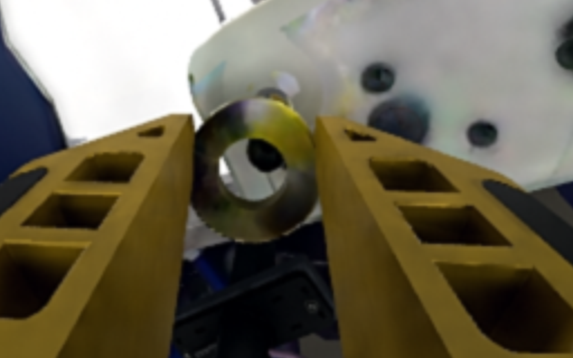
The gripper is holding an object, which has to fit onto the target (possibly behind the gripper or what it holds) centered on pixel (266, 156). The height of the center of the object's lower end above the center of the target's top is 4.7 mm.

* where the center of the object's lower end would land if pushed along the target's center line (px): [253, 155]
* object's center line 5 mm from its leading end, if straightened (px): [249, 176]
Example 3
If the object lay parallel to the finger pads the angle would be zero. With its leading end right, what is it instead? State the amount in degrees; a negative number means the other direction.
0
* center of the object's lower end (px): [251, 164]
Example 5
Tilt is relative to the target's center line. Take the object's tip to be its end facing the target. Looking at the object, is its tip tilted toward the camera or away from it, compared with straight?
away
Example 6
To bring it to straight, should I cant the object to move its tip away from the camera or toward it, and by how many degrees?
Tip toward the camera, 12°
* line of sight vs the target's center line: 32 degrees
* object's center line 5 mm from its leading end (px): [251, 172]
